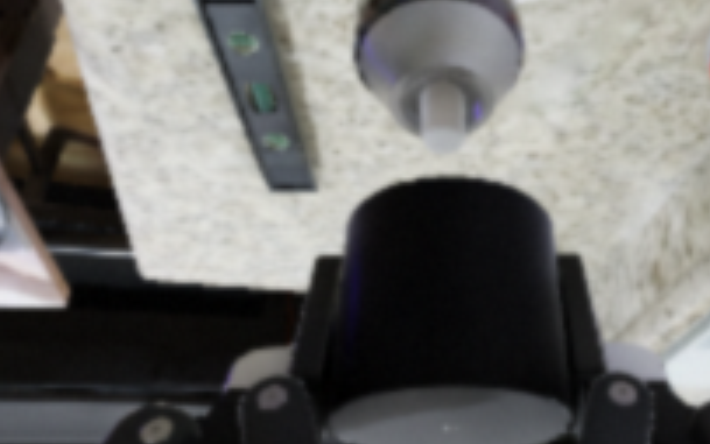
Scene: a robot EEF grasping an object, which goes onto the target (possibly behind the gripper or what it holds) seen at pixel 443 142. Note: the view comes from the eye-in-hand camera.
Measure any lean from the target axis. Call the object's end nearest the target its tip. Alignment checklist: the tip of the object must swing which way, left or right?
left
